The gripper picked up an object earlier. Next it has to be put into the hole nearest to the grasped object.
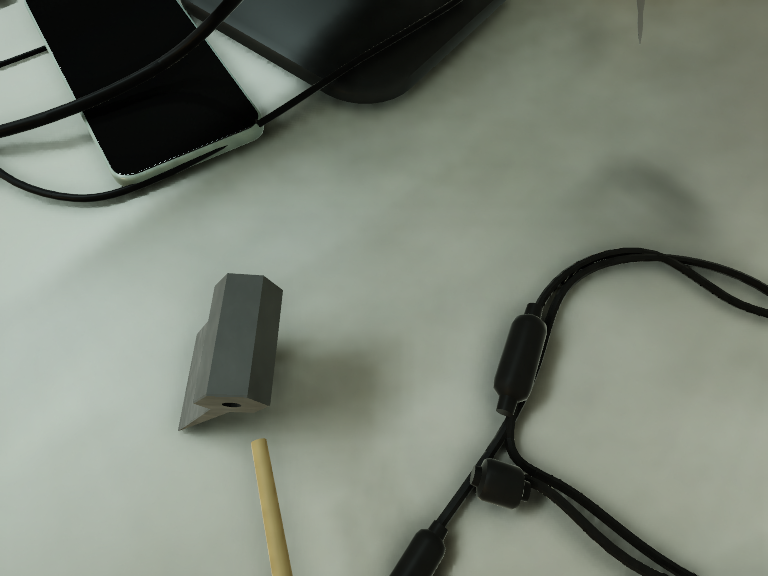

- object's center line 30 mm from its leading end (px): (279, 557)
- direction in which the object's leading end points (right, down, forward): [-0.31, -0.79, 0.52]
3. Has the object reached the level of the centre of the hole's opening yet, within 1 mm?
no
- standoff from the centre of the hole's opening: 9.2 mm
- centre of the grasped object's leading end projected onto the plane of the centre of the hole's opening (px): (262, 408)
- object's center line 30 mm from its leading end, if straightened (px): (244, 563)
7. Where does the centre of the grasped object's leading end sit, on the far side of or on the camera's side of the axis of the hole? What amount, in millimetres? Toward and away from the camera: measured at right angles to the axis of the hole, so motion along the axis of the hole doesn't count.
far side, 2.4 mm
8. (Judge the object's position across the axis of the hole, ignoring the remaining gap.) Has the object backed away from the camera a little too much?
Yes
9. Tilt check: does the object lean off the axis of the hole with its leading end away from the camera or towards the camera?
away
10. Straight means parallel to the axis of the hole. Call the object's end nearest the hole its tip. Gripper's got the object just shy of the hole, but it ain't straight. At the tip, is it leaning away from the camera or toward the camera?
Away
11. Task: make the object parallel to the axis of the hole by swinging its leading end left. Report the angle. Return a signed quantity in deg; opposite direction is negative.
-16
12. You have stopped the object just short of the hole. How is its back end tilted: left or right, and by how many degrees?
Right, 16°
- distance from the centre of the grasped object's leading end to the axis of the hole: 9.0 mm
